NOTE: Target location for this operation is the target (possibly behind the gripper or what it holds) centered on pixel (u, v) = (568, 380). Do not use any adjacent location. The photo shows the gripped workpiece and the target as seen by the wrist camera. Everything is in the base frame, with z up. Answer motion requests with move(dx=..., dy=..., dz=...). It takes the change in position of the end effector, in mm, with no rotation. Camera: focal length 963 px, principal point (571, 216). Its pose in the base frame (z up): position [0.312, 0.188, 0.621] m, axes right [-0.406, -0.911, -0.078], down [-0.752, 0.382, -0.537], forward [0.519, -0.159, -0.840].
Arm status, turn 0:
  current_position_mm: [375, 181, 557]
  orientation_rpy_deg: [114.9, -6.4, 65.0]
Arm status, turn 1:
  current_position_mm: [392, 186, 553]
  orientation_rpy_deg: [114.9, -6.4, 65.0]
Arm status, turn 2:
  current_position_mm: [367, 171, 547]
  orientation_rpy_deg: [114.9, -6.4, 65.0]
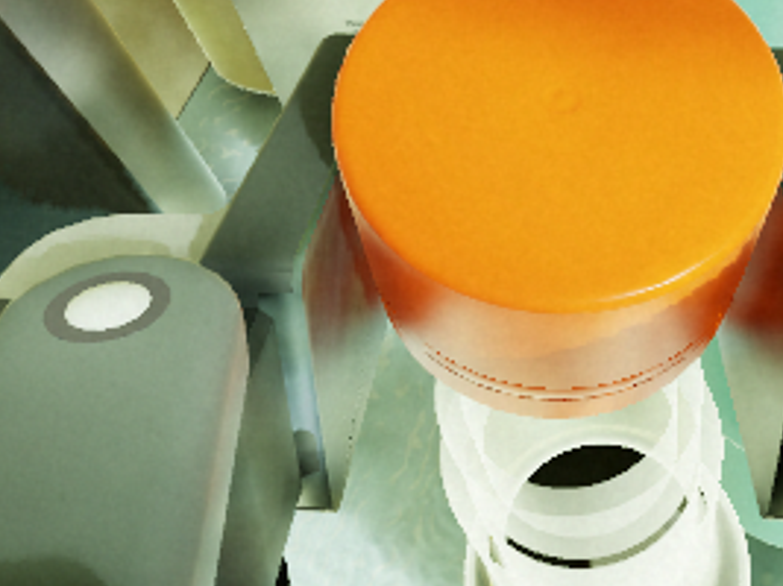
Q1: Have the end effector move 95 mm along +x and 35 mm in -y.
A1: move(dx=95, dy=-35, dz=0)
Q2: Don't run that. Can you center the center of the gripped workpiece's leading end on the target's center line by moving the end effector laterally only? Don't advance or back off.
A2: move(dx=-6, dy=3, dz=0)
